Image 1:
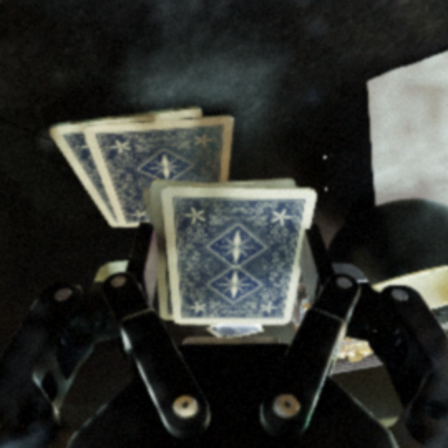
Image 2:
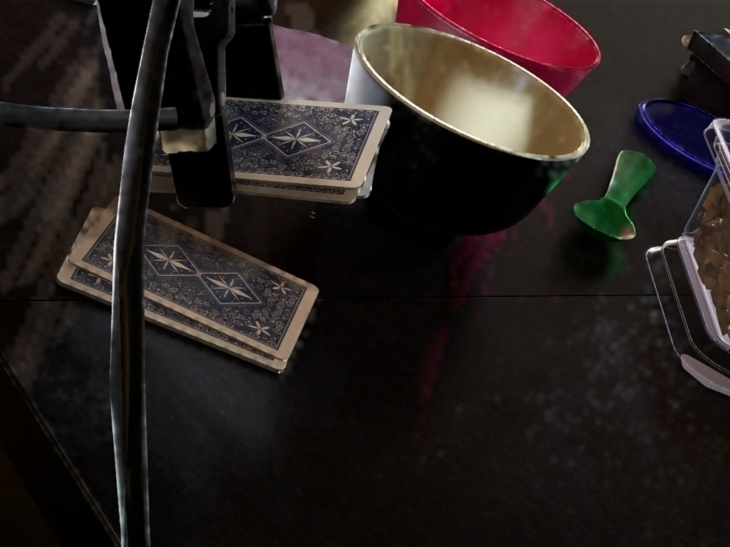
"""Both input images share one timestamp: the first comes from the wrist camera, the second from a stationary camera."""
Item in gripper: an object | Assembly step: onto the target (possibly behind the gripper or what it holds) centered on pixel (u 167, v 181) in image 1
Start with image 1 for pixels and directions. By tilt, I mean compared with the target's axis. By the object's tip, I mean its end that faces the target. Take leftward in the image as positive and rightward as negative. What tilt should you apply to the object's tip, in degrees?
8°

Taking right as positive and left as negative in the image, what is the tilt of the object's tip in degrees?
8°

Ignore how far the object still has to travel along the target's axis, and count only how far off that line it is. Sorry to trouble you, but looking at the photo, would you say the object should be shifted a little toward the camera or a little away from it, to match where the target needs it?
toward

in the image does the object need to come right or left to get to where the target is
left

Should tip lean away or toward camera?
toward

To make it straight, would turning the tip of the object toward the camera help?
Yes

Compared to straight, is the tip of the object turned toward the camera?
No
